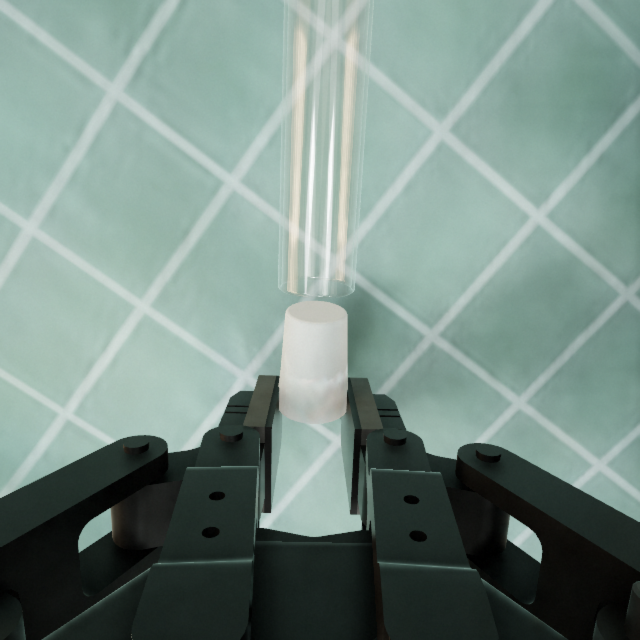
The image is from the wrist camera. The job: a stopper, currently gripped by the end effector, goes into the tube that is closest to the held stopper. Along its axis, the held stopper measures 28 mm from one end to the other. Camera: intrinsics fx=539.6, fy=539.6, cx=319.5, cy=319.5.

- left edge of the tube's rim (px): (281,286)
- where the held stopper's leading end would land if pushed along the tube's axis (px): (317,291)
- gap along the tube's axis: 5 mm
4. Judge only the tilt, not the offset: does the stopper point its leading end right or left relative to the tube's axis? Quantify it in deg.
0°
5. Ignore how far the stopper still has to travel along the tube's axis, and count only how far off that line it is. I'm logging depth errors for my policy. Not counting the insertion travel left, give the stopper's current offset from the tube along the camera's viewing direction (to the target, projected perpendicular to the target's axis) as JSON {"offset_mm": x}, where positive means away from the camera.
{"offset_mm": -3}
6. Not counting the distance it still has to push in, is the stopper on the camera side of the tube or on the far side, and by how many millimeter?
On the camera side, 3 mm.
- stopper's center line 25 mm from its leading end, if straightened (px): (312,399)
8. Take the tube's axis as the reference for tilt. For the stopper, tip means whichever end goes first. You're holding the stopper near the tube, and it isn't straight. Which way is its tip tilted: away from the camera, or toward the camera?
toward
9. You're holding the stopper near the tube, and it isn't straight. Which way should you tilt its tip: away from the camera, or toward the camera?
away
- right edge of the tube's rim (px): (351,289)
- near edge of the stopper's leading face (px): (316,323)
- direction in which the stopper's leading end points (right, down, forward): [0.04, -0.92, -0.39]
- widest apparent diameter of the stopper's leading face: 62 px
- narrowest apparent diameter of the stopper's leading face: 24 px
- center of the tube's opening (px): (316,288)
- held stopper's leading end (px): (316,310)
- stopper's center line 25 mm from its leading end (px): (313,395)
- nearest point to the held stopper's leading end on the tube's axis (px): (315,307)
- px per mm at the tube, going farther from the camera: 1.0
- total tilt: 5°
